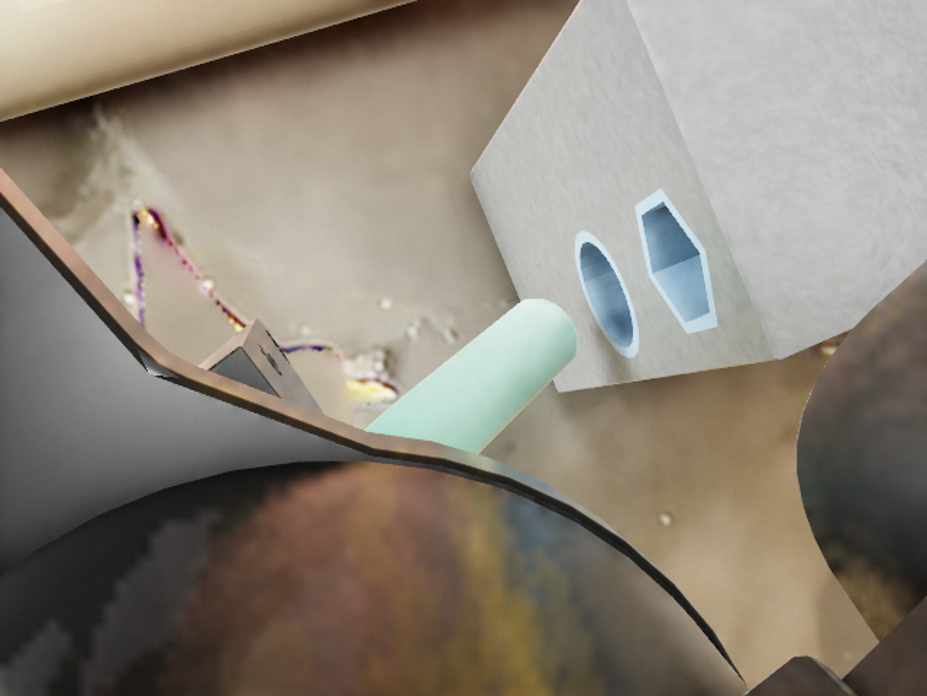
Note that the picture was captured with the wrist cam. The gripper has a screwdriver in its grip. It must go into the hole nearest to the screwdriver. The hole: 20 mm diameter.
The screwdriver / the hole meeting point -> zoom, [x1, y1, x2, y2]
[340, 140, 740, 540]
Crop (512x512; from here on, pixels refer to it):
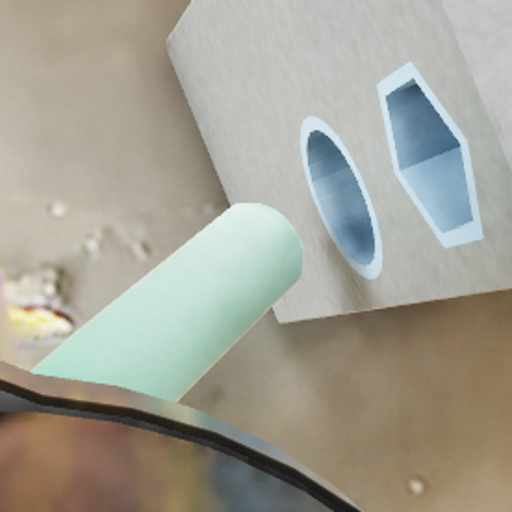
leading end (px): (280, 229)
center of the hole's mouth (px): (339, 198)
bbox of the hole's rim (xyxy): [306, 129, 375, 266]
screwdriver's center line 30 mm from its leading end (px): (131, 361)
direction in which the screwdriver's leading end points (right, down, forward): [0.70, -0.59, 0.40]
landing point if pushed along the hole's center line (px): (331, 208)

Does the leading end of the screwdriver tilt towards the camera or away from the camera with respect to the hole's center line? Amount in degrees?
away, 15°

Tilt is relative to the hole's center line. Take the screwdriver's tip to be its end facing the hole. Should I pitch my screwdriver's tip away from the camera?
No.

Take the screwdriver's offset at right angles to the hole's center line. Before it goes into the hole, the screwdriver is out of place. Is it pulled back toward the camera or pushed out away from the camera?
Pushed out
